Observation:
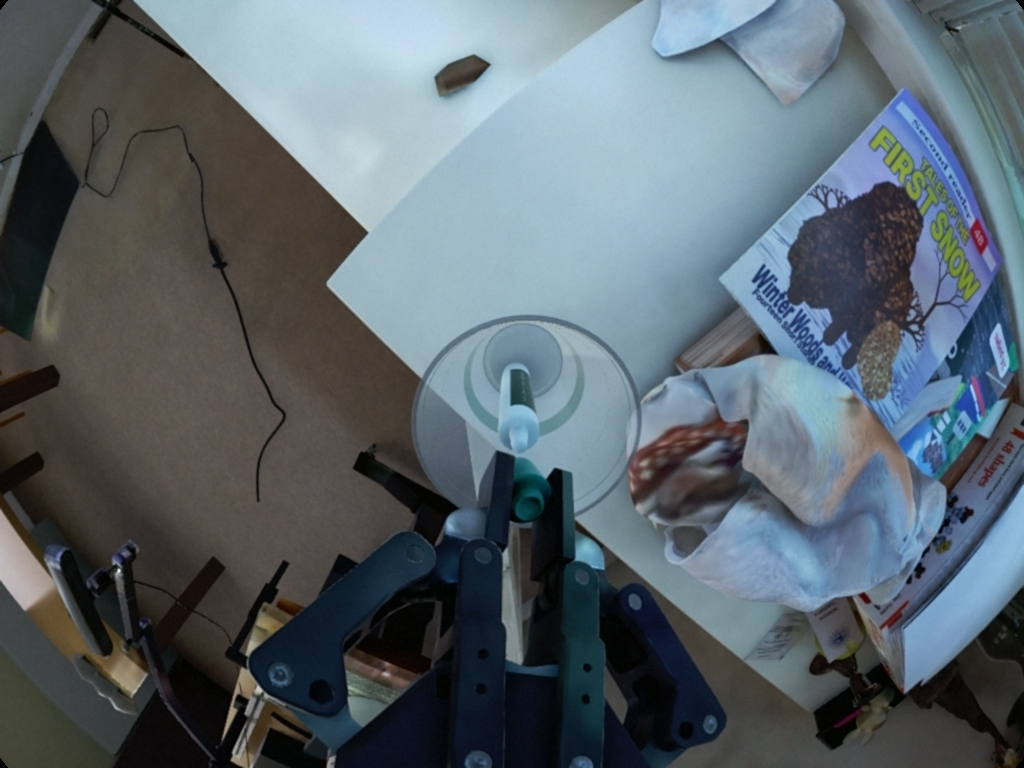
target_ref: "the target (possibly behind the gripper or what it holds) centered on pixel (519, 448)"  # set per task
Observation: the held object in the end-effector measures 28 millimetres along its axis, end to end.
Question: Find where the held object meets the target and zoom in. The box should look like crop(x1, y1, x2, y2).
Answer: crop(450, 410, 570, 530)
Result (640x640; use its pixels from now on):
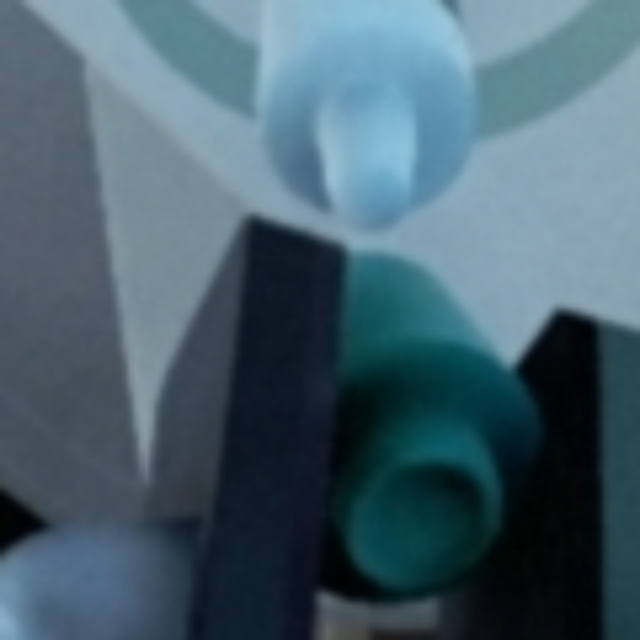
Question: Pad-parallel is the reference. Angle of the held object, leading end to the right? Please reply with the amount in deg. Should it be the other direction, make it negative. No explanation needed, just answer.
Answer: -2
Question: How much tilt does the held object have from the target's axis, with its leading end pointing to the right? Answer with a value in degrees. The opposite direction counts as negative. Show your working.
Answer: Leading end at [348, 362]
20 mm back along its center line: [402, 473]
If it were straight, that would be at [348, 510]
The difference has a component of 54.6 px to the right
At about 15.16 px/mm, that's 54.6 / 15.16 = 3.6 mm
Its tail end leans asin(3.6 / 20) = 10° that way, so its leading end points to the left
Answer: -10
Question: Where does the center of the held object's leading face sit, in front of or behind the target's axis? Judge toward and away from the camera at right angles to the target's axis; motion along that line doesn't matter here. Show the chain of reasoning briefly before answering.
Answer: Leading end at [348, 362], target at [370, 206]
Gap along the axis ≈ 7.9 mm
Pushed straight on, it lands at [348, 311]
Its miss has a component of 104.9 px away from the viewer
Scale that way ≈ 11.65 px/mm
Offset = 104.9 / 11.65 = 9.0 mm
Answer: behind
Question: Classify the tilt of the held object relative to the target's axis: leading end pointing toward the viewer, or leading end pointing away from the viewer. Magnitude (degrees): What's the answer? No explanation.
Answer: away, 8 degrees
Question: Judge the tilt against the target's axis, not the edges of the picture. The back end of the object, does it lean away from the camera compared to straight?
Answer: No
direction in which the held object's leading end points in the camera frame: [-0.17, -0.16, 0.97]
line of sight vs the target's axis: 26 degrees
